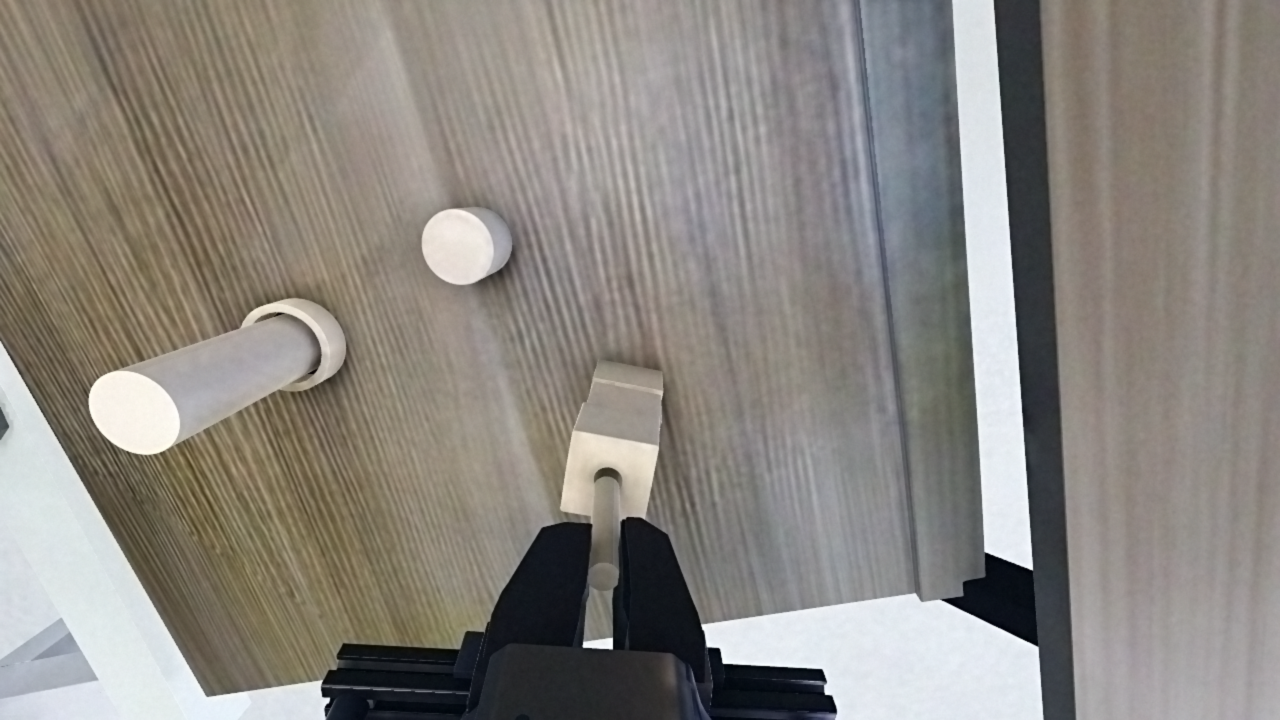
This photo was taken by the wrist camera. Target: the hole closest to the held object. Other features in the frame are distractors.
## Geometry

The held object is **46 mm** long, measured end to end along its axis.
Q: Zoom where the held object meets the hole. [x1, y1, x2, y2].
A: [530, 460, 640, 570]
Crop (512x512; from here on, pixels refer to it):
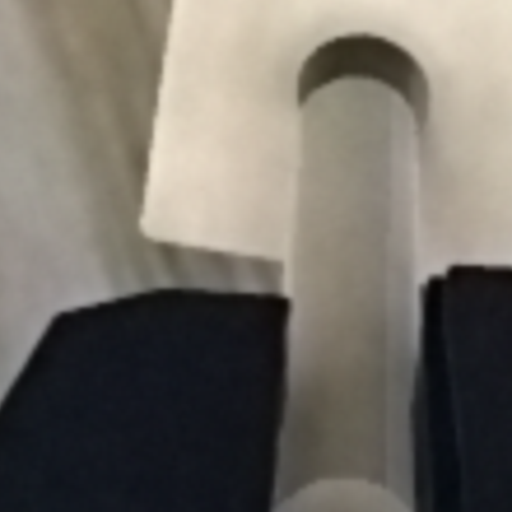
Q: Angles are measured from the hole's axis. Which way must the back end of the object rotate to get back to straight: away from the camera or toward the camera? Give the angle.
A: Away from the camera, 2.0°
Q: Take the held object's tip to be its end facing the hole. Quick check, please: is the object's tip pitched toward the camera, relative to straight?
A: No
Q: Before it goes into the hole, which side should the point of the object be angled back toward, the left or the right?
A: It should be angled back toward the right.
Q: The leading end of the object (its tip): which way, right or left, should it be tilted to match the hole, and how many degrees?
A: Right, 3.7°
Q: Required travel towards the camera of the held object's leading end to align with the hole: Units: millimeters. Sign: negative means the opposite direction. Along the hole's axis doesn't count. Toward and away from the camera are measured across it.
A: 2
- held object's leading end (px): (355, 128)
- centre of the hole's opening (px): (363, 95)
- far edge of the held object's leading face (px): (346, 182)
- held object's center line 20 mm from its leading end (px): (350, 281)
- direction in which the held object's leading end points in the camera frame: [-0.04, -0.27, 0.96]
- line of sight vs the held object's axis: 28.3 degrees
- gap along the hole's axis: 1 mm
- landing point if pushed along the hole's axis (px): (357, 120)
